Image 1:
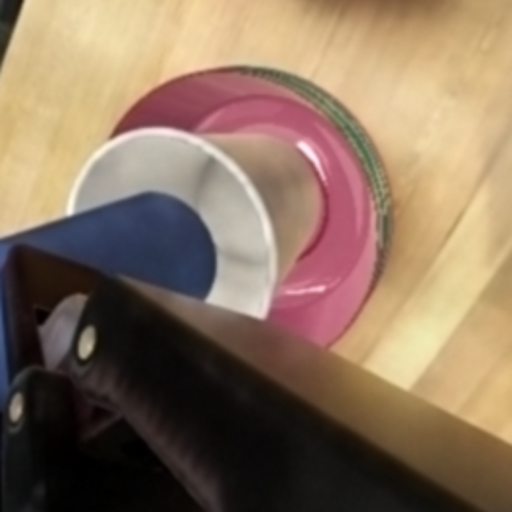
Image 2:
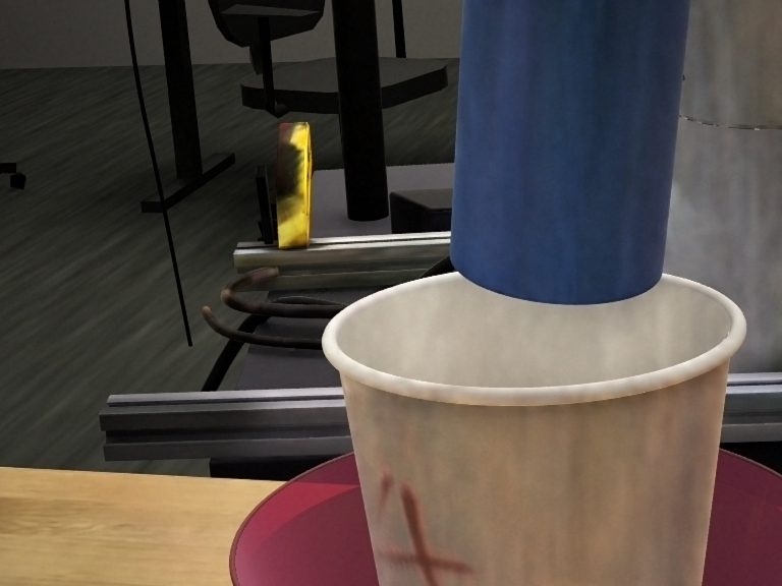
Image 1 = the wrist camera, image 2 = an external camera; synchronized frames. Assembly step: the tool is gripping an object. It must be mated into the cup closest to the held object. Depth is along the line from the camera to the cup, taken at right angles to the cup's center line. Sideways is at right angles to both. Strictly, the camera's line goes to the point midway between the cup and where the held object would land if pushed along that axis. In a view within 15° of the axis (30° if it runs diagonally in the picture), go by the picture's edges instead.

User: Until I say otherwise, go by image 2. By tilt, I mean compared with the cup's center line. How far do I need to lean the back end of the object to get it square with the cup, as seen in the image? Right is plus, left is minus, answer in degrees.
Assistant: -6°
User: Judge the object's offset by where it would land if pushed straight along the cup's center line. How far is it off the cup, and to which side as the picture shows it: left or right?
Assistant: 4.7 mm to the right
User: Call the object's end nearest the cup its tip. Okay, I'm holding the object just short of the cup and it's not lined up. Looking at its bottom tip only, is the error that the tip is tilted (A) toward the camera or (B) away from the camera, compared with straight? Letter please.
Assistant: B
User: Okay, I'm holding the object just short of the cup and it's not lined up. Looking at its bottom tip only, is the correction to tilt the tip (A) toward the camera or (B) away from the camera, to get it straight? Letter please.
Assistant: A
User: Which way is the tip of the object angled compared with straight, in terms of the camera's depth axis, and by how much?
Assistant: Away from the camera, 5°
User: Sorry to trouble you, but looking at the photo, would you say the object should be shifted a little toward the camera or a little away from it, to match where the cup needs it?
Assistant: away
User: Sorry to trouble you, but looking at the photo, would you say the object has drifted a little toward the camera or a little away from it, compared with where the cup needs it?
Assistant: toward
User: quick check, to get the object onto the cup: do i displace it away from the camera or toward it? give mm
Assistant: away from the camera, 3.2 mm
